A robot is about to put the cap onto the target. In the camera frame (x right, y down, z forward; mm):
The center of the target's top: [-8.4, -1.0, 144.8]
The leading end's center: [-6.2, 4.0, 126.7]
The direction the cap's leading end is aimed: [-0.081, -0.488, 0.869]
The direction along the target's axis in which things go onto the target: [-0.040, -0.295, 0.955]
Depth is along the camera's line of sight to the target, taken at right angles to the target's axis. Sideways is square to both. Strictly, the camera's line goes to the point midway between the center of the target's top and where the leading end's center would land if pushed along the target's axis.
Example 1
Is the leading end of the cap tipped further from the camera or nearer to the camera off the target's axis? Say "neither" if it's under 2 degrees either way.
nearer
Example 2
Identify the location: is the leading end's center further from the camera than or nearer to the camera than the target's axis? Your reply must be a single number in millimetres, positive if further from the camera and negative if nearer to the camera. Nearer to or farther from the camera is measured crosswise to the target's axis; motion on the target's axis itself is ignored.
-0.6
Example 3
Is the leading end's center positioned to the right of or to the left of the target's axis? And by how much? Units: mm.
1.4 mm right
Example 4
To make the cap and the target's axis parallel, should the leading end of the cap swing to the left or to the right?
right
